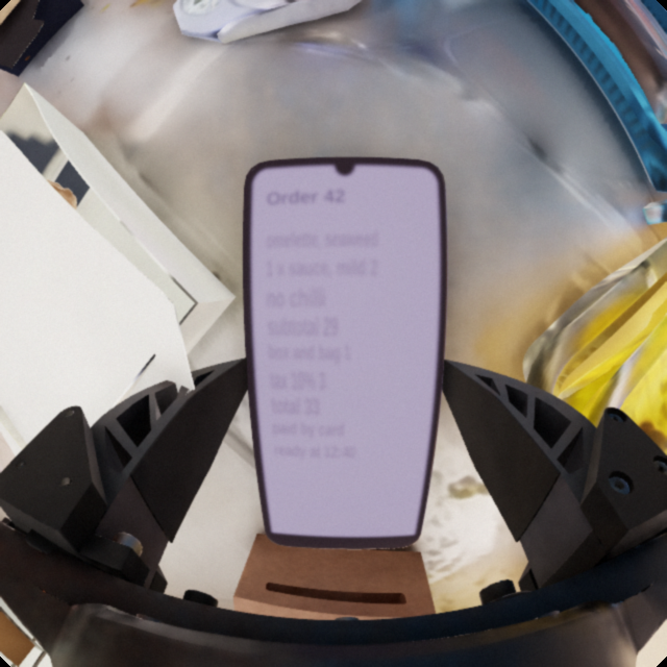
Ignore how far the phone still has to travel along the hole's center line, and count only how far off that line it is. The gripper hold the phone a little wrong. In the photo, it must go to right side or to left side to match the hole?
Right side

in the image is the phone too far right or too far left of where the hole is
too far left

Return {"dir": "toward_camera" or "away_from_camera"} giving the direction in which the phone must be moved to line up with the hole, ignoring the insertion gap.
{"dir": "toward_camera"}

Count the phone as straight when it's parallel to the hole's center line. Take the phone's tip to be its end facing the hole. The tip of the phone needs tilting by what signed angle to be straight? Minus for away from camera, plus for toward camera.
+3°

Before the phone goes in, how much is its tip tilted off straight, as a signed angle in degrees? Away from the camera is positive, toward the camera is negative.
+3°

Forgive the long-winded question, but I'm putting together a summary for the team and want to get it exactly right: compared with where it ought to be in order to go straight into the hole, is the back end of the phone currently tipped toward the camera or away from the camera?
Toward

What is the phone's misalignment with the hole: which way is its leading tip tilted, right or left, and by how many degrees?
Right, 8 degrees

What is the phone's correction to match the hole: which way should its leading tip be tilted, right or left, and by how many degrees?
Left, 8 degrees

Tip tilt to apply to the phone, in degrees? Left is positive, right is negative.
+8°
